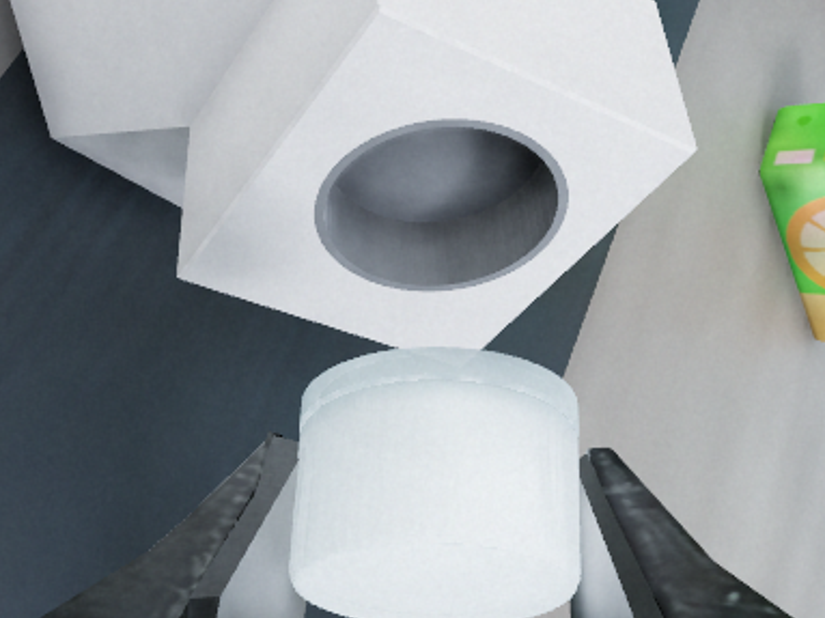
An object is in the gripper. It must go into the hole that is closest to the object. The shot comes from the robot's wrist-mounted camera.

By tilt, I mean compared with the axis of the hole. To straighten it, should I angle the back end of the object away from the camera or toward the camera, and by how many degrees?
Toward the camera, 8 degrees
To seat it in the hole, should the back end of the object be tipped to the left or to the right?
right
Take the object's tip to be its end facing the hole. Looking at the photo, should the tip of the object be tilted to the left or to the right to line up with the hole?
To the left.
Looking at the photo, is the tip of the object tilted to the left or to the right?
To the right.
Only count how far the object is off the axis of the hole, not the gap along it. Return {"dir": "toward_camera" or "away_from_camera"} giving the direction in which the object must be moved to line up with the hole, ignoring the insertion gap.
{"dir": "away_from_camera"}
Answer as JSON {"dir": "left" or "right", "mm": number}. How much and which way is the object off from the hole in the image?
{"dir": "left", "mm": 2.4}
